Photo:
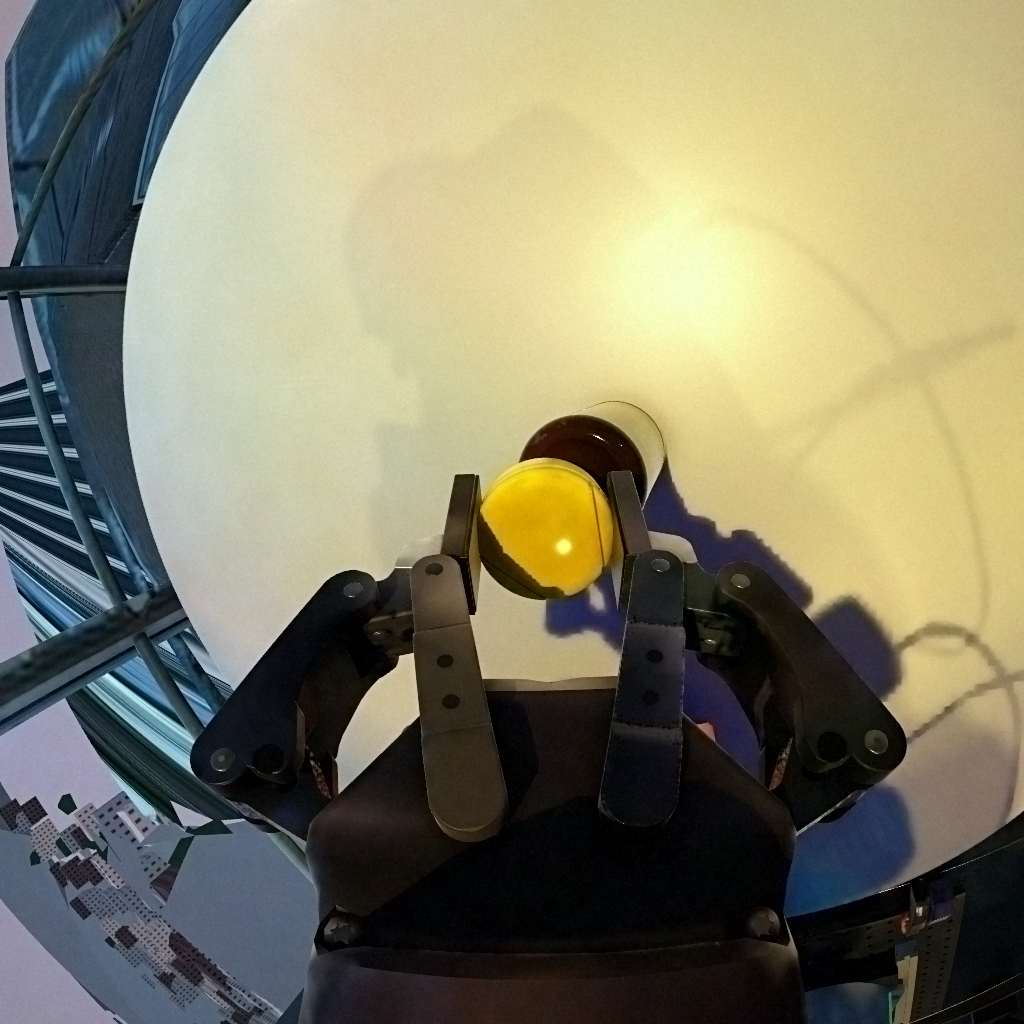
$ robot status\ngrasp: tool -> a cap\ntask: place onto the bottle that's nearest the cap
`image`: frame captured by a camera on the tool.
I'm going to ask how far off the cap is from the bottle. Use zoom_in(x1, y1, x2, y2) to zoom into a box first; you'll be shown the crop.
zoom_in(440, 430, 670, 660)
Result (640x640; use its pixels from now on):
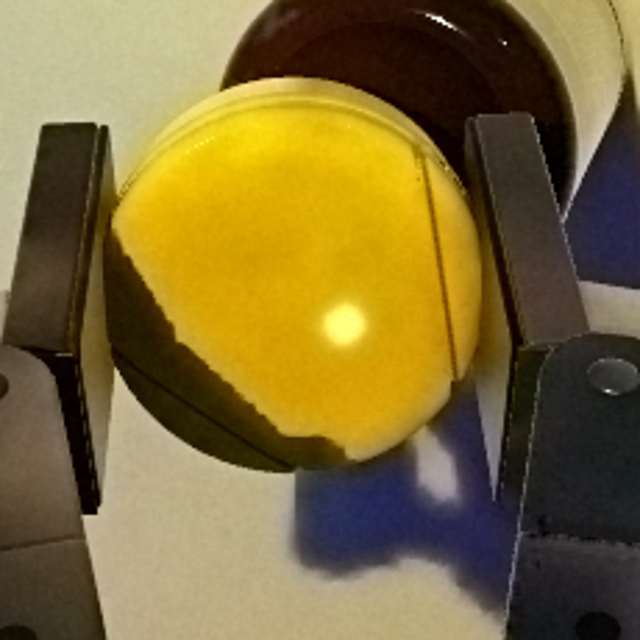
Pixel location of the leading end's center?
(292, 253)
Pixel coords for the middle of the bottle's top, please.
(338, 193)
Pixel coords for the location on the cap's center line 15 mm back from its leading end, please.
(292, 298)
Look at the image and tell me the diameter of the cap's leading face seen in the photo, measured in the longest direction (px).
356 px
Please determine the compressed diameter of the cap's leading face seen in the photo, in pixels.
338 px
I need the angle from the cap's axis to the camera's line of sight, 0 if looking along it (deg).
17°
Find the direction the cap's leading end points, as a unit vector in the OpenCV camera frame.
[0.06, -0.28, 0.96]
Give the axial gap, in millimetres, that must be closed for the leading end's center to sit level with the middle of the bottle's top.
10.5 mm
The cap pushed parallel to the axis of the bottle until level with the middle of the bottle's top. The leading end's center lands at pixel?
(320, 228)
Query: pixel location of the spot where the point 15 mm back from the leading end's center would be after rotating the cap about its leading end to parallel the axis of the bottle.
(248, 295)
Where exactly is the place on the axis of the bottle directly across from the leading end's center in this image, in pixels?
(311, 216)
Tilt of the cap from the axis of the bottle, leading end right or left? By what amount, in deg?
left, 17°
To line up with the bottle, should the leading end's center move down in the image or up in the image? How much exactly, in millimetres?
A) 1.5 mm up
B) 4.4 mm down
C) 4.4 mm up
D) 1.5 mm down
C
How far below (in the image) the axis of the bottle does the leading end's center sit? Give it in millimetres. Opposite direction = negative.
4.4
